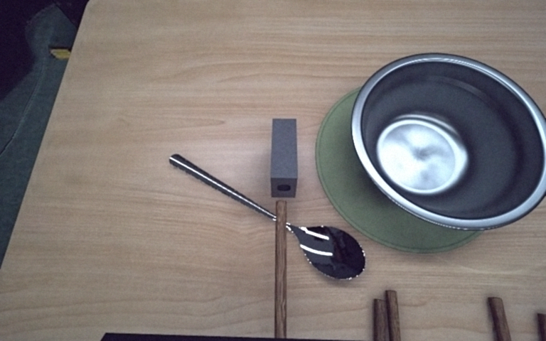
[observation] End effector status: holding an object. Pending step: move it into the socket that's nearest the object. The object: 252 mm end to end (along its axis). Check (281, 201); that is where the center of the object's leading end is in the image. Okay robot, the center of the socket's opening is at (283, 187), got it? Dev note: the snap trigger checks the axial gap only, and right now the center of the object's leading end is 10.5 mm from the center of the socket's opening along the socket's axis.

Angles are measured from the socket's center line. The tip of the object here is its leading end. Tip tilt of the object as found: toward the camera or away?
As found, the tip is tilted 6° toward the camera.
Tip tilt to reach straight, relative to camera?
6° away from the camera.
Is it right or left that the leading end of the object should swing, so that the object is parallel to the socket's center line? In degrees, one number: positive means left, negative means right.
0
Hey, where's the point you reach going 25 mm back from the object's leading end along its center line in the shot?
(281, 239)
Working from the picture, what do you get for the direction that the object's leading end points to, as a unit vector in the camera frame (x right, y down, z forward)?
[0.02, -0.89, 0.45]
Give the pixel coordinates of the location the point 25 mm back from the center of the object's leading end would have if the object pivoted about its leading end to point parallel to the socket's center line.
(280, 237)
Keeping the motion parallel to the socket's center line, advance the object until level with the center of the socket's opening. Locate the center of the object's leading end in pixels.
(281, 187)
